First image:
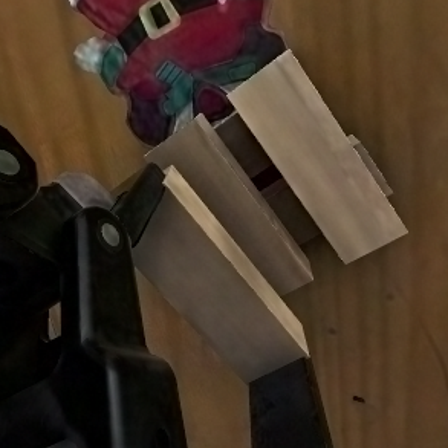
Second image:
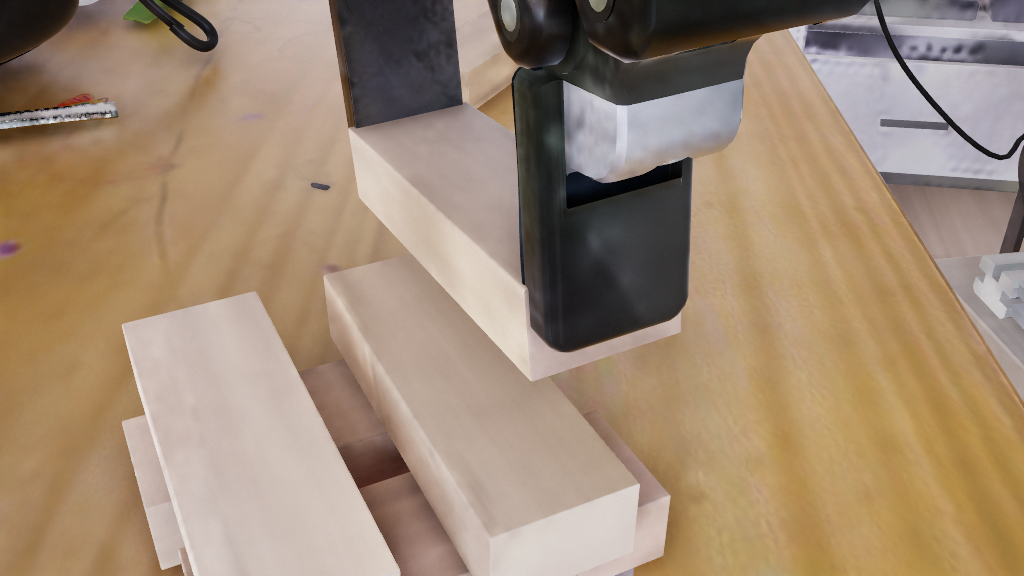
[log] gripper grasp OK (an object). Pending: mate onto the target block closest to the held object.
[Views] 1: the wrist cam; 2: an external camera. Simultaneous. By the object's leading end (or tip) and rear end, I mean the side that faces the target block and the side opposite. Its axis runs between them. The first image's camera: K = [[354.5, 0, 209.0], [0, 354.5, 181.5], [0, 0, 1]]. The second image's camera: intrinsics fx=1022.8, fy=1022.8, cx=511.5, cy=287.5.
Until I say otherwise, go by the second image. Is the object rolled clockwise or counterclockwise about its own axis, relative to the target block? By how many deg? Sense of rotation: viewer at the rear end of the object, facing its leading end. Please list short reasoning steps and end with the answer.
Across its leading end, its midline runs from (429, 274) to (559, 237)
Matched to the target block, that would run from (429, 274) to (559, 237)
So it's rolled about 0°
Answer: 0°
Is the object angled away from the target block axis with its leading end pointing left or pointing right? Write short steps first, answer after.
Leading end at (496, 255)
10 mm back along its center line: (491, 201)
If it were straight, that would be at (495, 203)
The difference has a component of 4.3 px left
At about 6.06 px/mm, that's 4.3 / 6.06 = 0.7 mm
Its rear end leans asin(0.7 / 10) = 4° that way, so its leading end points right
Answer: Right
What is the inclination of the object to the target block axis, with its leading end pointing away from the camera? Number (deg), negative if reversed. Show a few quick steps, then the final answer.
If it were straight, the object would be seen about 58° from end-on
It's seen about 63° from end-on
Its rear end leans 63 - 58 = 5° away from the camera, so its leading end points towards the camera
Answer: -5
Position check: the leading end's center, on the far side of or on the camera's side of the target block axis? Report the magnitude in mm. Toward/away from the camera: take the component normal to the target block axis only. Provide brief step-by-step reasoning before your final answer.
The second image: leading end at (496, 255), target block at (460, 365)
The first image: leading end at (213, 268), target block at (229, 220)
Let g be the gap along the axis, d the offset away from the second image's camera, and s the offset to the right in the second image
s ≈ 6.5 mm
In the second image it looks 18.3 mm out along the axis: 0.79 g + 0.61 d - 0.01 s = 18.3
In the first image it looks 17.3 mm out along the axis: 0.42 g + 0.84 d + 0.36 s = 17.3
Solving: g = 15.5 mm, d = 10.1 mm
Answer: Far side, 10.1 mm
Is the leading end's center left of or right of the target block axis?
Right
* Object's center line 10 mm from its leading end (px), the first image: (211, 287)
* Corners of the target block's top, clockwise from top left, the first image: (141, 157), (195, 116), (314, 280), (259, 308)
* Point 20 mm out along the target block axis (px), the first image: (224, 245)
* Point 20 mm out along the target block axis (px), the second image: (457, 265)
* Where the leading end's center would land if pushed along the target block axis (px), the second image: (496, 328)
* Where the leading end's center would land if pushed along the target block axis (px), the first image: (218, 246)
